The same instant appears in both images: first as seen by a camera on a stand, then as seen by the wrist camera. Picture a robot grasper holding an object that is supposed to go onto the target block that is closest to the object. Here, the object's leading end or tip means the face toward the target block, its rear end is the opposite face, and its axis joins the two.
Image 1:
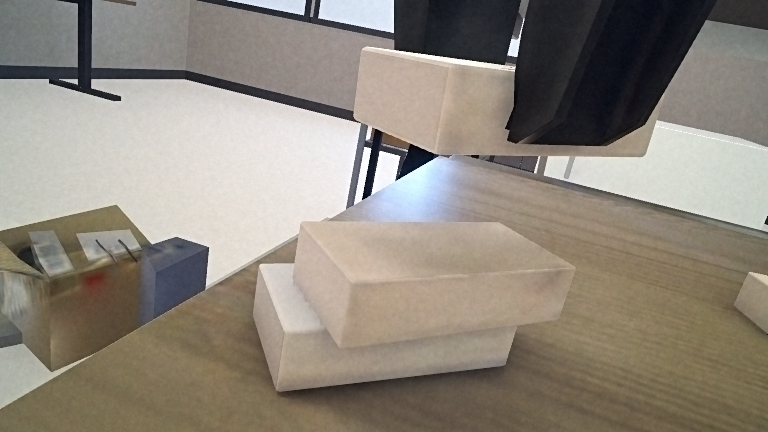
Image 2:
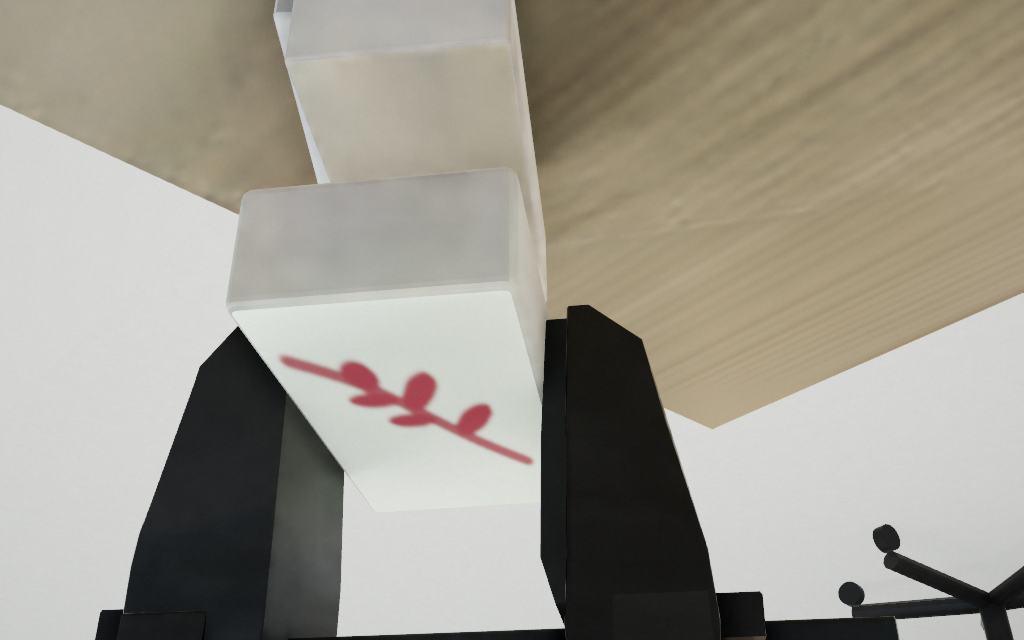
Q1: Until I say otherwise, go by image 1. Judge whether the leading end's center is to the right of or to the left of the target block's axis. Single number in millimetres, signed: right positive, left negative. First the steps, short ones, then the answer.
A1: Leading end at [503, 139], target block at [442, 244]
Gap along the axis ≈ 26.1 mm
Pushed straight on, it lands at [474, 247]
Its miss has a component of 32.3 px right
Scale that way ≈ 4.32 px/mm
Offset = 32.3 / 4.32 = 7.5 mm
Answer: 7.5
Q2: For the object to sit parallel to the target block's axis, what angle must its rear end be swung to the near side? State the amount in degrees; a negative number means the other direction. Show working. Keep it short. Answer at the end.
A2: If it were straight, the object would be seen about 83° from end-on
It's seen about 81° from end-on
Its rear end leans 83 - 81 = 2° to the near side, so its leading end points to the far side
Answer: -2
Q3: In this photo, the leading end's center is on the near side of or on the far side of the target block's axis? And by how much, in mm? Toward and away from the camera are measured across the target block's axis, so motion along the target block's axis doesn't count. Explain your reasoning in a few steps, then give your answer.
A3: Image 1: leading end at [503, 139], target block at [442, 244]
Image 2: leading end at [433, 317], target block at [433, 200]
Let g be the gap along the axis, d the offset away from image 1's camera, and s the offset to the right in image 1
s ≈ 7.5 mm
In image 1 it looks 25.7 mm out along the axis: 0.94 g + 0.34 d - 0.01 s = 25.7
In image 2 it looks 0.6 mm across the axis (right is positive): -0.87 d + 0.5 s = 0.6
Solving: g = 26.1 mm, d = 3.6 mm
Answer: Far side, 3.6 mm
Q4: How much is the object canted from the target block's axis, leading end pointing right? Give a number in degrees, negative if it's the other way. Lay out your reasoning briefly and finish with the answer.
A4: Leading end at [503, 139]
10 mm back along its center line: [513, 93]
If it were straight, that would be at [515, 94]
The difference has a component of 2.1 px left
At about 4.75 px/mm, that's 2.1 / 4.75 = 0.4 mm
Its rear end leans asin(0.4 / 10) = 2° that way, so its leading end points right
Answer: 2
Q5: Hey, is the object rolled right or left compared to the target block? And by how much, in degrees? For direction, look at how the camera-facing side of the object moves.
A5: Right, 2°
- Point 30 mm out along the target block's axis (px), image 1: [473, 116]
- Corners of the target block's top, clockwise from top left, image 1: [298, 219], [498, 220], [579, 267], [352, 281]
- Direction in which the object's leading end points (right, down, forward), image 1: [-0.14, 0.93, 0.33]
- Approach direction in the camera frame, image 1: [-0.19, 0.93, 0.31]
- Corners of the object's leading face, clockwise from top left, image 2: [237, 185], [516, 161], [570, 409], [378, 421]
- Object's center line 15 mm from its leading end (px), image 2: [428, 423]
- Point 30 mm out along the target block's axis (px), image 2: [426, 375]
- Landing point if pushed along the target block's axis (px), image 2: [439, 164]
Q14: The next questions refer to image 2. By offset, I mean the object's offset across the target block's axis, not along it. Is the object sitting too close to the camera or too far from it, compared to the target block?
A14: Too close
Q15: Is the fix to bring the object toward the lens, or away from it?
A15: Away from the lens, 8.3 mm.
